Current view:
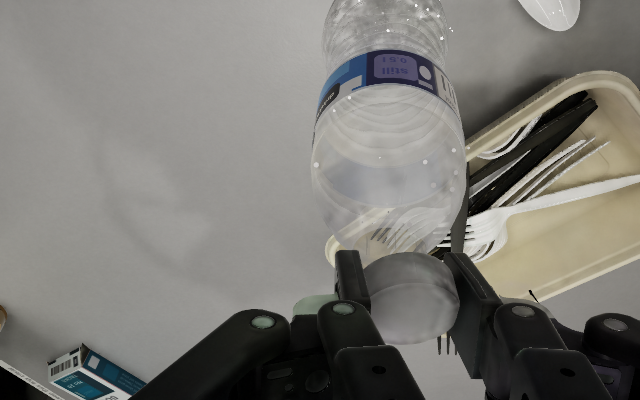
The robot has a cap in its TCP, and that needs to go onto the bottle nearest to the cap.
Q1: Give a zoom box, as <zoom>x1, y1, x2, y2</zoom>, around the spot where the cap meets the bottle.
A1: <zoom>320, 160, 490, 330</zoom>
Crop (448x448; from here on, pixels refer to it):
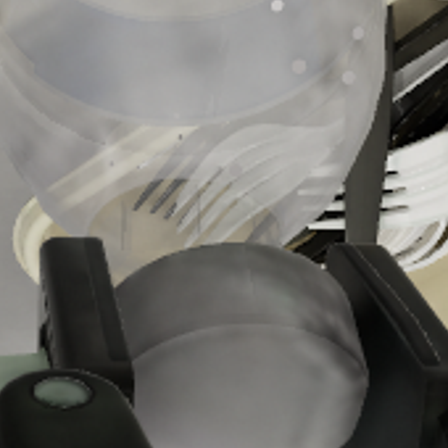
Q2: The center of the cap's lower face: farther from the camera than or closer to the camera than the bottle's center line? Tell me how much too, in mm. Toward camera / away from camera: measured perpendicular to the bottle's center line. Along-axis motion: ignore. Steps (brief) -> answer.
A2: Leading end at [219, 327], bottle at [184, 301]
Gap along the axis ≈ 9.5 mm
Pushed straight on, it lands at [216, 264]
Its miss has a component of 36.1 px closer to the camera
Scale that way ≈ 5.48 px/mm
Offset = 36.1 / 5.48 = 6.6 mm
Answer: 6.6 mm closer
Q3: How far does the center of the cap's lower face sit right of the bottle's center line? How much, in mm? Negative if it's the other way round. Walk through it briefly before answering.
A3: Leading end at [219, 327], bottle at [184, 301]
Gap along the axis ≈ 9.5 mm
Pushed straight on, it lands at [216, 264]
Its miss has a component of 33.6 px right
Scale that way ≈ 8.34 px/mm
Offset = 33.6 / 8.34 = 4.0 mm
Answer: +4.0
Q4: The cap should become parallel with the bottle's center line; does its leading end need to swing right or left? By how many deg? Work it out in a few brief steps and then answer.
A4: Leading end at [219, 327]
10 mm back along its center line: [232, 398]
If it were straight, that would be at [223, 398]
The difference has a component of 8.8 px right
At about 9.28 px/mm, that's 8.8 / 9.28 = 0.9 mm
Its rear end leans asin(0.9 / 10) = 5° that way, so its leading end points left
Answer: 5° right
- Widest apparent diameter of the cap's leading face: 261 px
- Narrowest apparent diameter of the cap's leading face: 166 px
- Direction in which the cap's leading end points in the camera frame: [-0.02, -0.66, 0.75]
